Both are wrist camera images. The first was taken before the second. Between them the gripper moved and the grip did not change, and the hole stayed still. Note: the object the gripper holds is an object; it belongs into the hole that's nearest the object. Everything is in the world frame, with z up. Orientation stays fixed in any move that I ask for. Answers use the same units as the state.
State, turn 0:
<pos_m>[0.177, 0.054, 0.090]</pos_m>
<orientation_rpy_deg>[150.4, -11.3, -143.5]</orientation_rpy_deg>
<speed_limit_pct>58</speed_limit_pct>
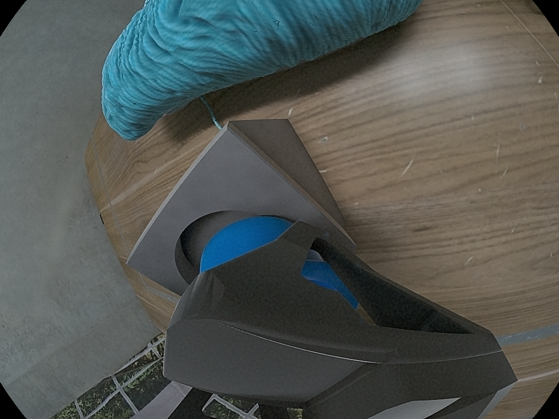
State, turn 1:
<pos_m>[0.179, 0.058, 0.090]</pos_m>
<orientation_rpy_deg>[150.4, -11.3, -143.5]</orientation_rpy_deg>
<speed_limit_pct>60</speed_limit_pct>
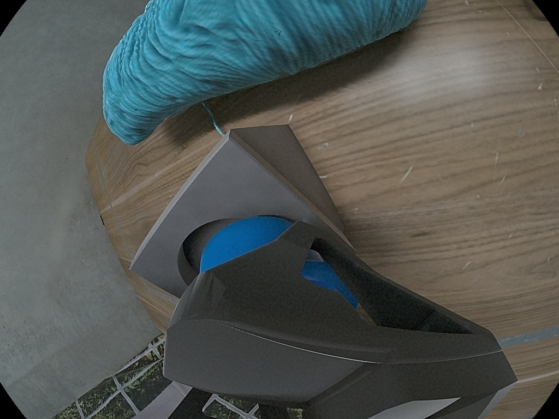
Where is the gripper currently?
[0.179, 0.058, 0.090]

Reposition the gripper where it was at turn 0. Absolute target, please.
[0.177, 0.054, 0.090]

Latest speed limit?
60%
